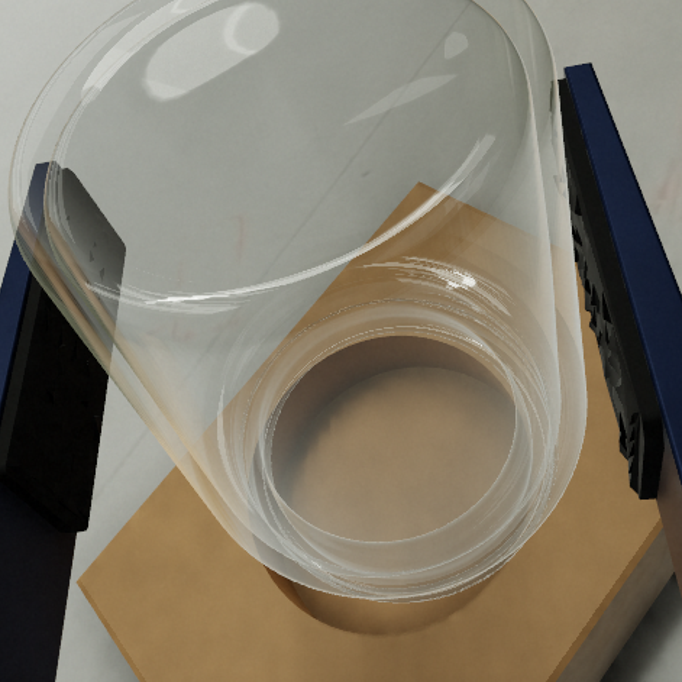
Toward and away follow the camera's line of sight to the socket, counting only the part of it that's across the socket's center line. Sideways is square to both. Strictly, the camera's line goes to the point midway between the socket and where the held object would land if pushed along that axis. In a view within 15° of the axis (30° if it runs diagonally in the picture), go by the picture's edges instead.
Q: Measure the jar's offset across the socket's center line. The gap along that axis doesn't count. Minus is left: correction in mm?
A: -5.9 mm
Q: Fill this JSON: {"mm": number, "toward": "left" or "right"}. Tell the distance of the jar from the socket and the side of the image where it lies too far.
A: {"mm": 5.9, "toward": "right"}
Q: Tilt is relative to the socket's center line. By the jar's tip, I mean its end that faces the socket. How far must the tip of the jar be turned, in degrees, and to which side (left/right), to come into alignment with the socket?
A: 9.8 degrees, right
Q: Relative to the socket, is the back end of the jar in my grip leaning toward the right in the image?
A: Yes
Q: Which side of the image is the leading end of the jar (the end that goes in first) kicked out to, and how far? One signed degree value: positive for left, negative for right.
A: 9.8°
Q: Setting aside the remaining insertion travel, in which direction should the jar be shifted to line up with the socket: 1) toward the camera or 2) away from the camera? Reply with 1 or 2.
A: 2
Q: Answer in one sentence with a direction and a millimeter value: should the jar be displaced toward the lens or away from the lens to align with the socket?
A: It should be displaced 6.6 mm away from the lens.
